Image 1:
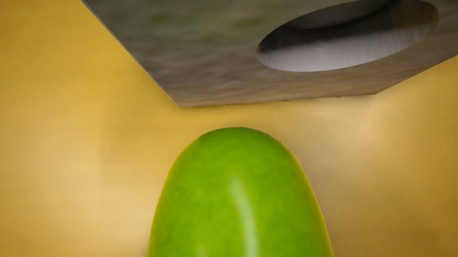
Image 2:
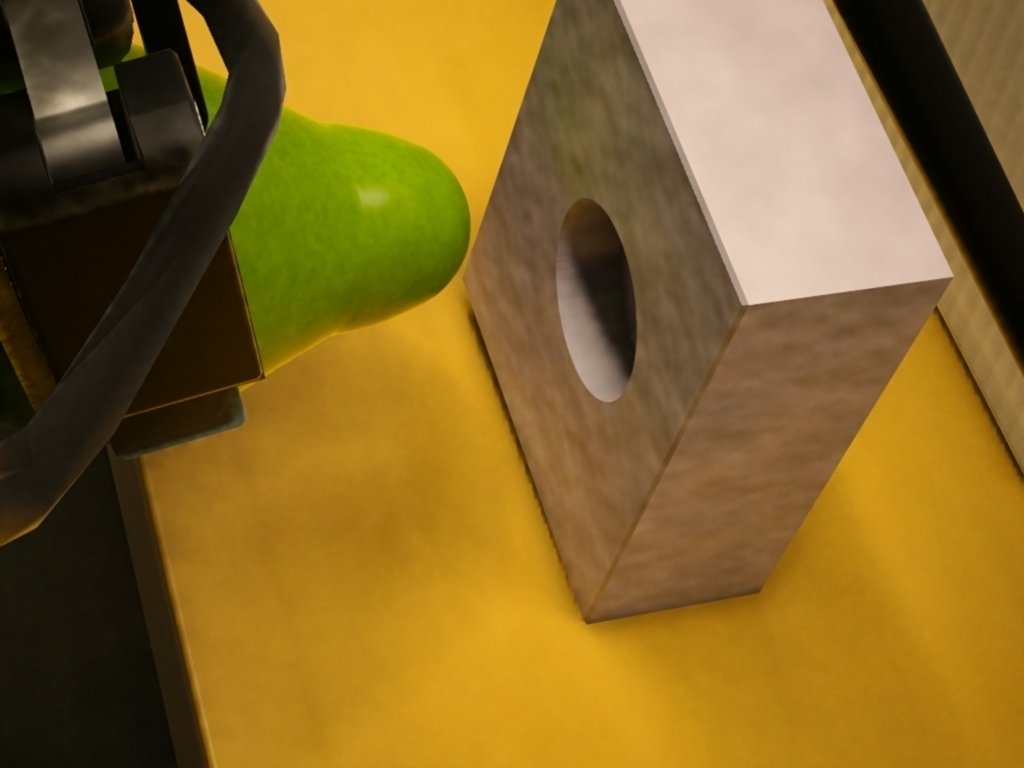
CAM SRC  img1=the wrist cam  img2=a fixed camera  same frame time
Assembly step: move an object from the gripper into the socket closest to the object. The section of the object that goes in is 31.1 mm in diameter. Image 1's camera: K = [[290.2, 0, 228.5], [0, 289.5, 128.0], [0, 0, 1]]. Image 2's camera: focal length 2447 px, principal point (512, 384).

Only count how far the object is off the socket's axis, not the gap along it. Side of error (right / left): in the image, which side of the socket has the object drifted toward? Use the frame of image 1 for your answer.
Left

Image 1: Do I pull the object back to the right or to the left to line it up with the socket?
right

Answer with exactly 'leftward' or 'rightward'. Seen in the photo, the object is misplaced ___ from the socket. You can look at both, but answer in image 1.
leftward

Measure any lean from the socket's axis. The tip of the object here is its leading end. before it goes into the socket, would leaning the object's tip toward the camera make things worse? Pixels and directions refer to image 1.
no

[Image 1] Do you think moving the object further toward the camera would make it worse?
No

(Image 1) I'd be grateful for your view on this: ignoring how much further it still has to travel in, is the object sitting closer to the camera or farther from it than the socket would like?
farther
